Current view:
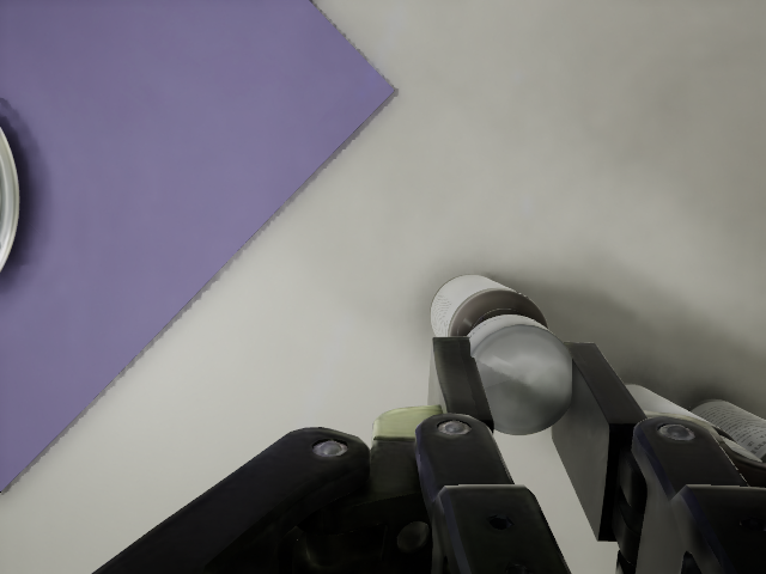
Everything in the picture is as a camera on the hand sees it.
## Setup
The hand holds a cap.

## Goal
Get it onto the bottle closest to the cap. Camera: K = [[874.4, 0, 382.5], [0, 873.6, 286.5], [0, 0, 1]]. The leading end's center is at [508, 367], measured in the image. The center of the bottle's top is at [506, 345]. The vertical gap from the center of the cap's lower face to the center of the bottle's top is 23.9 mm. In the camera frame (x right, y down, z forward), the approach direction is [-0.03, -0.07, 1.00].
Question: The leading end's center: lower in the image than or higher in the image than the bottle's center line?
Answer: lower
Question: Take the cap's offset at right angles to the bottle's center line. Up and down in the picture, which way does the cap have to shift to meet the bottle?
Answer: Up
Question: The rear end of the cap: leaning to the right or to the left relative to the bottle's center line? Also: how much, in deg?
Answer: 0°
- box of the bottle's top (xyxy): [471, 310, 542, 380]
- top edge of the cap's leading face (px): [509, 314]
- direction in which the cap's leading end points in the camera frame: [-0.04, -0.10, 0.99]
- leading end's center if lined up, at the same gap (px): [527, 362]
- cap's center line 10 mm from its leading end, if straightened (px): [517, 376]
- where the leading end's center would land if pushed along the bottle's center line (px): [490, 349]
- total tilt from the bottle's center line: 1°
